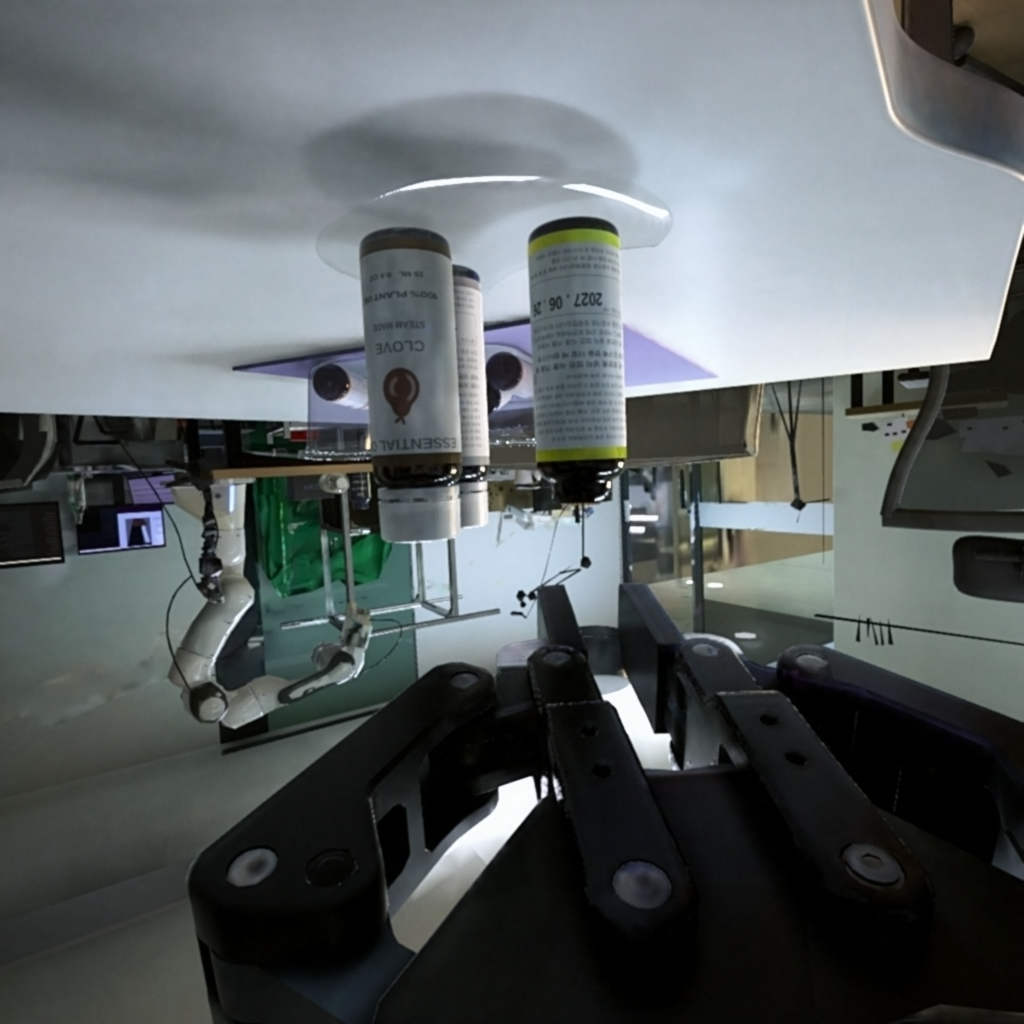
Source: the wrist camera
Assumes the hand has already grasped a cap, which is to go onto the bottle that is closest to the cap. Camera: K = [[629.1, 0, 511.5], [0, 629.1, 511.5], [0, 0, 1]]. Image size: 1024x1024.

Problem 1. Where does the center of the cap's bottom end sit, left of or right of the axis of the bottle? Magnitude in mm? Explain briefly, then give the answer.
Leading end at [586, 638], bottle at [582, 501]
Gap along the axis ≈ 39.3 mm
Pushed straight on, it lands at [581, 499]
Its miss has a component of 0.6 px left
Scale that way ≈ 3.7 px/mm
Offset = 0.6 / 3.7 = 0.2 mm
So: left, 0.2 mm
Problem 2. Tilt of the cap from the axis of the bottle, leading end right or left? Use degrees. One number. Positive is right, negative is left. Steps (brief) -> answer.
Leading end at [586, 638]
10 mm back along its center line: [590, 673]
If it were straight, that would be at [588, 672]
The difference has a component of 2.7 px right
At about 3.61 px/mm, that's 2.7 / 3.61 = 0.7 mm
Its tail end leans asin(0.7 / 10) = 4° that way, so its leading end points left
So: -4
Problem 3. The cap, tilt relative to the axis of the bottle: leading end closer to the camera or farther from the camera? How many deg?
farther, 35°
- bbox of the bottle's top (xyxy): [552, 499, 612, 503]
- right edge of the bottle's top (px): [613, 500]
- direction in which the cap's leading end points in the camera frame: [-0.05, -0.86, 0.51]
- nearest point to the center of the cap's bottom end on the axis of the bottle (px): [587, 645]
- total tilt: 35°
